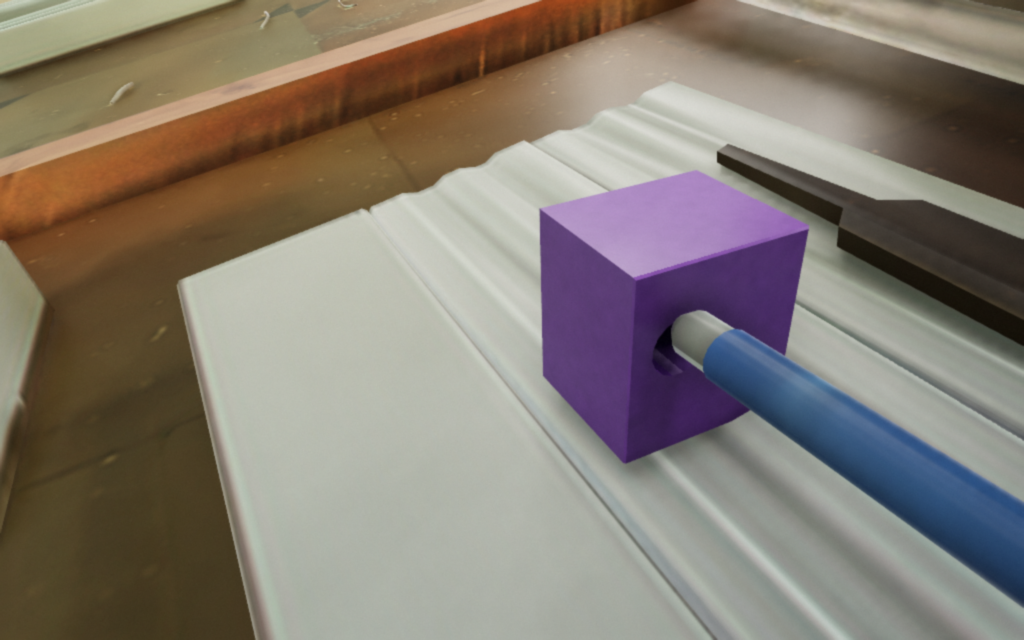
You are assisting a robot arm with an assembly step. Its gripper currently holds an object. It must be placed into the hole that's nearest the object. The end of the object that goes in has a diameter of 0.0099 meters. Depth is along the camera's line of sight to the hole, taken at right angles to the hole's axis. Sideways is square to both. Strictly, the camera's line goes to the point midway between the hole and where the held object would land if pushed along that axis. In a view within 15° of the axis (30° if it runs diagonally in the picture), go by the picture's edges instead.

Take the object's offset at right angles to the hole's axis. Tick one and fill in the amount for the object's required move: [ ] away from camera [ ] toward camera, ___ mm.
Away from camera, 5.6 mm

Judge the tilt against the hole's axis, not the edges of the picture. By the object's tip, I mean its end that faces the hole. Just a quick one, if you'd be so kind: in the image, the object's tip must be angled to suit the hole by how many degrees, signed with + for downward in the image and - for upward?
-3°

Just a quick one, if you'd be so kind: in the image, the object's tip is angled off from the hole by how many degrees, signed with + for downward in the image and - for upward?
+3°

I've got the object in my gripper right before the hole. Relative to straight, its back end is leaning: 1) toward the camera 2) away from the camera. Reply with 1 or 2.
1

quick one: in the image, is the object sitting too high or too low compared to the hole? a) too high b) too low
a

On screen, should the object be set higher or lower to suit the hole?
lower
